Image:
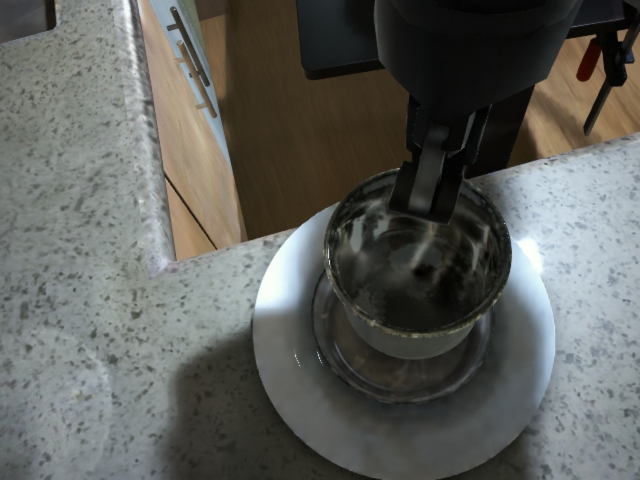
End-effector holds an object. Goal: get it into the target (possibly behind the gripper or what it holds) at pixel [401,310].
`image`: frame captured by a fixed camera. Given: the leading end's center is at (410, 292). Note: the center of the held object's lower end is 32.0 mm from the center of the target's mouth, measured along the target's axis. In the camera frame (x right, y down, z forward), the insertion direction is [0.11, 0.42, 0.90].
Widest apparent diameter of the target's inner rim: 178 px
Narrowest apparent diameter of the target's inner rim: 169 px
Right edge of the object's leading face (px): (479, 299)
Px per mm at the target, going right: 1.4
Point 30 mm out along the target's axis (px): (402, 297)
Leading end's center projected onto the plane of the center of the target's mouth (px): (408, 306)
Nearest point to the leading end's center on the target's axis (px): (402, 296)
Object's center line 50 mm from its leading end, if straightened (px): (413, 264)
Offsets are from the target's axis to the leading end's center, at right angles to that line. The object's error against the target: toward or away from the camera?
Away
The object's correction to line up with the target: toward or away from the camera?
Toward
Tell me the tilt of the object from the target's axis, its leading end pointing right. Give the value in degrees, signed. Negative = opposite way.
0
